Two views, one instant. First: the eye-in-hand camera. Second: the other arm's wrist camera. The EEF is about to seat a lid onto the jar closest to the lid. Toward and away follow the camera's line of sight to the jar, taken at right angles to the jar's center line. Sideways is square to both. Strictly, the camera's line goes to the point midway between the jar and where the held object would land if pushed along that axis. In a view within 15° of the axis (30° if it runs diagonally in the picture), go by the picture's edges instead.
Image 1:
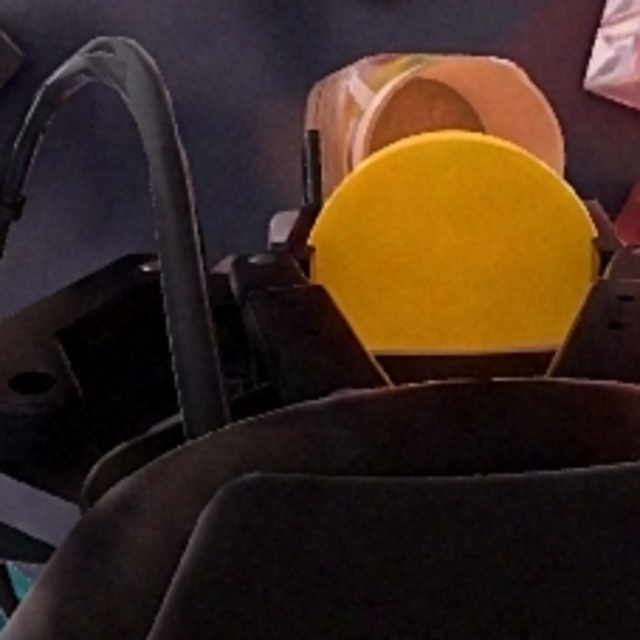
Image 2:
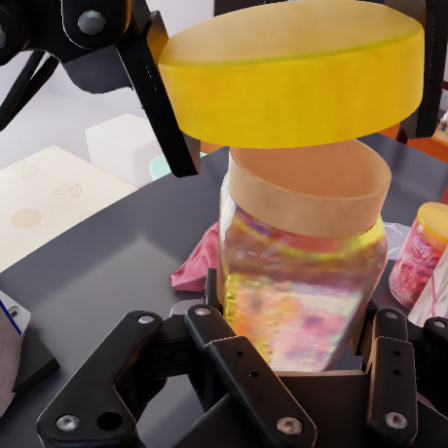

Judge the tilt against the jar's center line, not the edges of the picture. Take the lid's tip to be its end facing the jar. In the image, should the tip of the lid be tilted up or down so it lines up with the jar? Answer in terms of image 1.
down
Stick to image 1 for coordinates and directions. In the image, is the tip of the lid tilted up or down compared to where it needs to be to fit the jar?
up
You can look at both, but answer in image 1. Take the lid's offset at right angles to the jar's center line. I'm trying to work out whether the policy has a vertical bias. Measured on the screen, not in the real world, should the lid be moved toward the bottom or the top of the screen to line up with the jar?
Top
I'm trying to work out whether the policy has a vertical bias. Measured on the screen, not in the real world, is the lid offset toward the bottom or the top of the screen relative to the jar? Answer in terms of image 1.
Bottom
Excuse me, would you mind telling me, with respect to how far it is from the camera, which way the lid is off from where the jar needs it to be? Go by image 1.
Too near the camera
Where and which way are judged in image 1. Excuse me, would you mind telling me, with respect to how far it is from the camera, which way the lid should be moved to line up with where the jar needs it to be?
Farther from the camera
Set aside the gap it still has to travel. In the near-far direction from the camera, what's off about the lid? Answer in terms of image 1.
It's too near the camera.
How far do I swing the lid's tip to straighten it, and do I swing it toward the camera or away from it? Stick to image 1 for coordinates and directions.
13°, toward the camera
